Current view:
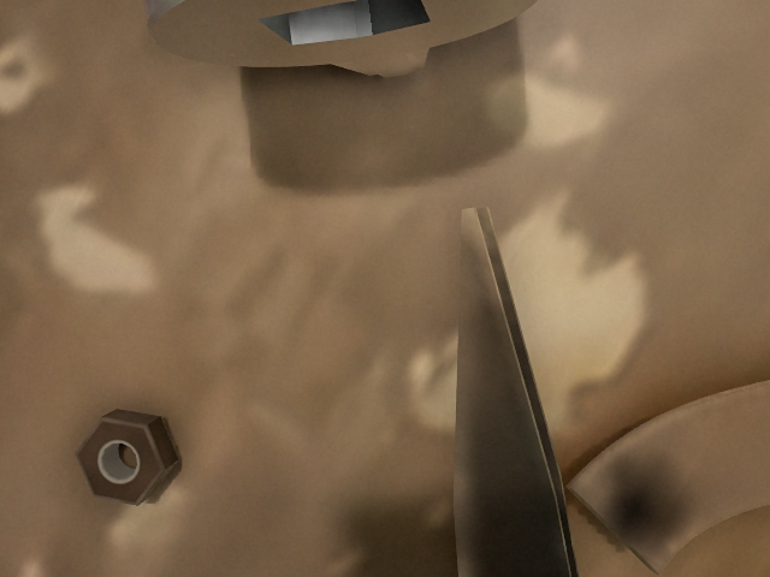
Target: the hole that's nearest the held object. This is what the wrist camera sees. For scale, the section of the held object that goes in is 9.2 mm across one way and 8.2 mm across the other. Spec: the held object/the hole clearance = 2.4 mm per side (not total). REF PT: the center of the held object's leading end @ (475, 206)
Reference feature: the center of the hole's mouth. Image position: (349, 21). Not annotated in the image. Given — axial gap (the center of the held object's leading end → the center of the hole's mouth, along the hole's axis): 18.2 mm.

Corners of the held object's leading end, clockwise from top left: (459, 209), (474, 206), (490, 204), (475, 207)
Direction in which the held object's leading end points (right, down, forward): [-0.13, -0.99, -0.09]
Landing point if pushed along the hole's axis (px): (451, 7)
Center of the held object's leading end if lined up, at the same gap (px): (375, 219)
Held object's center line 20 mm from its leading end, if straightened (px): (500, 418)
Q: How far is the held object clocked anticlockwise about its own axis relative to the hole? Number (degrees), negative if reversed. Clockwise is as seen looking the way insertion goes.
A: 6.9
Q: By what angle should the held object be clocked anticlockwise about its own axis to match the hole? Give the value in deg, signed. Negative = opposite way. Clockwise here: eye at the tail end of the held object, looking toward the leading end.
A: -6.9
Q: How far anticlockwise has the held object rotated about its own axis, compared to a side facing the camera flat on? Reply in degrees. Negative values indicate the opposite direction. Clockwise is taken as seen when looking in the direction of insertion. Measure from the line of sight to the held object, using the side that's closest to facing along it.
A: 9.7
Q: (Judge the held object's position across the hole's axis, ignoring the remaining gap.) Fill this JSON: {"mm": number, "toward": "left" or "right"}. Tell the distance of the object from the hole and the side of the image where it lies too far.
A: {"mm": 9, "toward": "right"}
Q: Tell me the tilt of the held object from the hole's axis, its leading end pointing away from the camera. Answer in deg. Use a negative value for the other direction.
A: -1.4
